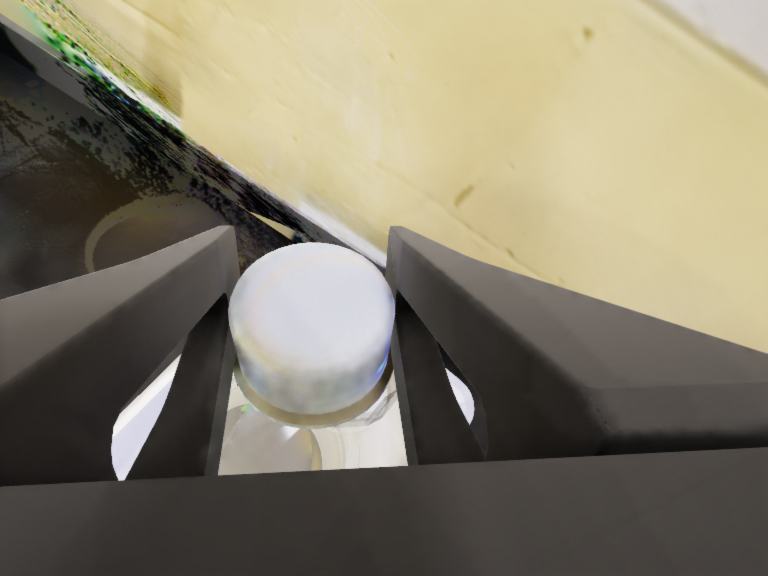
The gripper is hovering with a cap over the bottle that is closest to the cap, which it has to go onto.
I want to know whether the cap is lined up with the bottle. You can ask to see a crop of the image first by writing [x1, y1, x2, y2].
[40, 150, 440, 550]
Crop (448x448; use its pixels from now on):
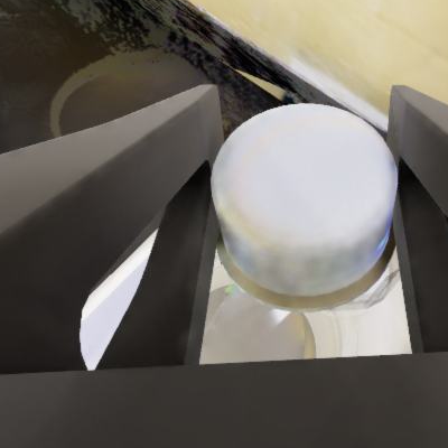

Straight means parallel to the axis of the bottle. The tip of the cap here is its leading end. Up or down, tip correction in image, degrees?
Up 15°

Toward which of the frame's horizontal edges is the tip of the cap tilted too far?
Toward the bottom edge
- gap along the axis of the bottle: 29.3 mm
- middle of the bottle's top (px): [359, 249]
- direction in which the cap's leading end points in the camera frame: [-0.08, 0.63, 0.77]
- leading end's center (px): [307, 227]
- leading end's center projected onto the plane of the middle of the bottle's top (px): [283, 264]
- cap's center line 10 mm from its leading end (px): [306, 196]

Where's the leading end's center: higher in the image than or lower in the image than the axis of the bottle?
lower

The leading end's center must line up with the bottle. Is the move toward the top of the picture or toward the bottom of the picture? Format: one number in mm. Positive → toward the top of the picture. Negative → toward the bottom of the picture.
+4.8
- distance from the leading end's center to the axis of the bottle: 18.3 mm
